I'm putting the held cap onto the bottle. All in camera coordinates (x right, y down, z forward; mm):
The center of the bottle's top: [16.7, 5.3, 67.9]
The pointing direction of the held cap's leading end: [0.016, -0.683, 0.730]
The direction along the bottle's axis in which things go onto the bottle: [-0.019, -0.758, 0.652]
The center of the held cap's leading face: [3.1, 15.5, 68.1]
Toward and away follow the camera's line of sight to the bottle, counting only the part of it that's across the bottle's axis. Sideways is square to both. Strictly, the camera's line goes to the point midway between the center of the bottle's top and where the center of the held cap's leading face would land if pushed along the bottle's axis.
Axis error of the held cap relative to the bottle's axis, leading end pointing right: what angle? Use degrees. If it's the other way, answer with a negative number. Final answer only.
+0.9

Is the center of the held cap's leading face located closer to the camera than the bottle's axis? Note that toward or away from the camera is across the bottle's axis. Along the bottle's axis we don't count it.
no

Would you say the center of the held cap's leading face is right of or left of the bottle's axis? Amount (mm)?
14.7 mm left

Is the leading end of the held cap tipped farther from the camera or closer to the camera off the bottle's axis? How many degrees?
6.4° farther
